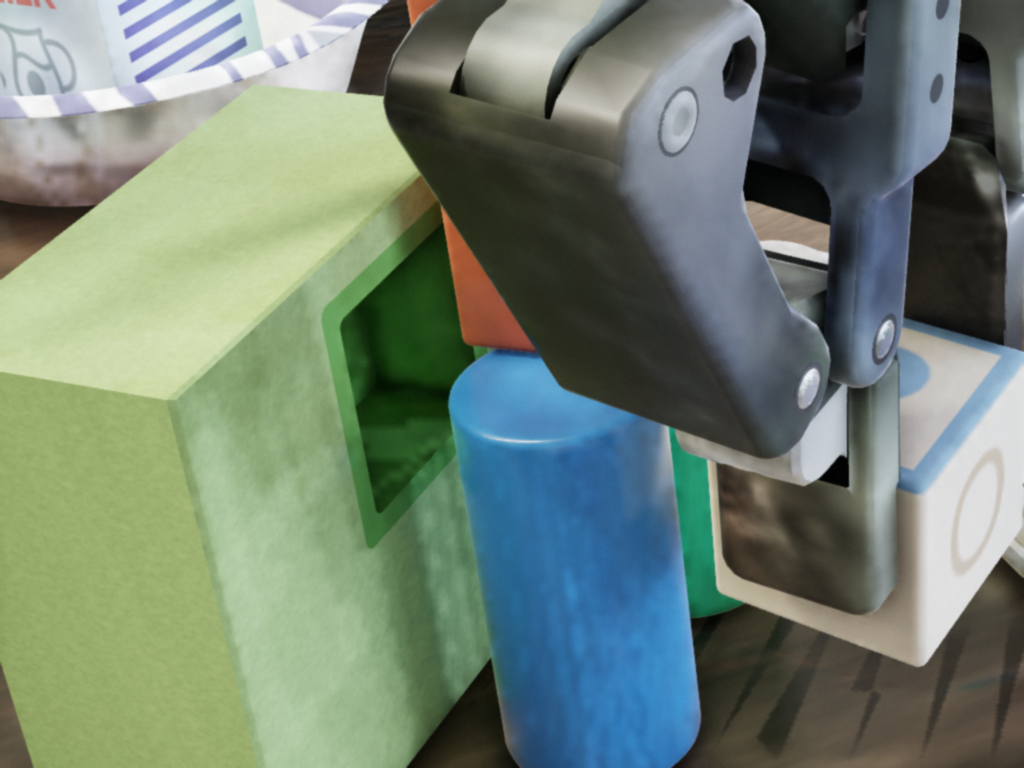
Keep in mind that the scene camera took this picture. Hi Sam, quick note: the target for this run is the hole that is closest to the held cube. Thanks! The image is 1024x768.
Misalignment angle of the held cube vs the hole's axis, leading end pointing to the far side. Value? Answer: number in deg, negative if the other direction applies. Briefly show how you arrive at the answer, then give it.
If it were straight, the held cube would be seen about 70° from end-on
It's seen about 67° from end-on
Its back end leans 70 - 67 = 3° to the near side, so its leading end points to the far side
Answer: +3

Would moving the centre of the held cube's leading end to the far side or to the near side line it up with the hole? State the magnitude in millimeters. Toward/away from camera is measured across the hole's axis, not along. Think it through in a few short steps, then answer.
Leading end at (765, 441), hole at (414, 364)
Gap along the axis ≈ 51.7 mm
Pushed straight in, it lands at (427, 387)
Its miss has a component of 16.5 px to the far side
Scale that way ≈ 3.44 px/mm
Offset = 16.5 / 3.44 = 4.8 mm
Answer: Near side, 4.8 mm

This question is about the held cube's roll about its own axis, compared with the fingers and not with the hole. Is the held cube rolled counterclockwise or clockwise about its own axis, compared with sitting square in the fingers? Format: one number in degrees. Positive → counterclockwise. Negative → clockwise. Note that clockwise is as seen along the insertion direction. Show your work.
Across its leading end, its midline runs from (760, 350) to (769, 526)
Square in the fingers, that would run from (761, 349) to (768, 527)
So it's rolled about 1° counterclockwise
Answer: +1

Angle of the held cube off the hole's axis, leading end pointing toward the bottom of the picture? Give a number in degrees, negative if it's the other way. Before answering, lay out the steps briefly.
Leading end at (765, 441)
30 mm back along its center line: (973, 510)
If it were straight, that would be at (985, 476)
The difference has a component of 35.7 px toward the bottom of the picture
At about 7.92 px/mm, that's 35.7 / 7.92 = 4.5 mm
Its back end leans asin(4.5 / 30) = 9° that way, so its leading end points toward the top of the picture
Answer: -9

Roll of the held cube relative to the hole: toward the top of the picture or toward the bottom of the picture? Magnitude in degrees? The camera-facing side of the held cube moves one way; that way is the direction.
Down, 6°

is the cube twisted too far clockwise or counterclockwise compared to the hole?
counterclockwise

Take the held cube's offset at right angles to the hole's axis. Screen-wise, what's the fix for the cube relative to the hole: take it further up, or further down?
Take it further up on the screen.

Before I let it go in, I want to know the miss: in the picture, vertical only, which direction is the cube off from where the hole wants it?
Down
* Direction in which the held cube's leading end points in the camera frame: [-0.82, -0.28, 0.50]
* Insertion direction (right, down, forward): [-0.88, -0.14, 0.45]
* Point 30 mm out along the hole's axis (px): (606, 393)
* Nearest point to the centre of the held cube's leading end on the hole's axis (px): (755, 416)
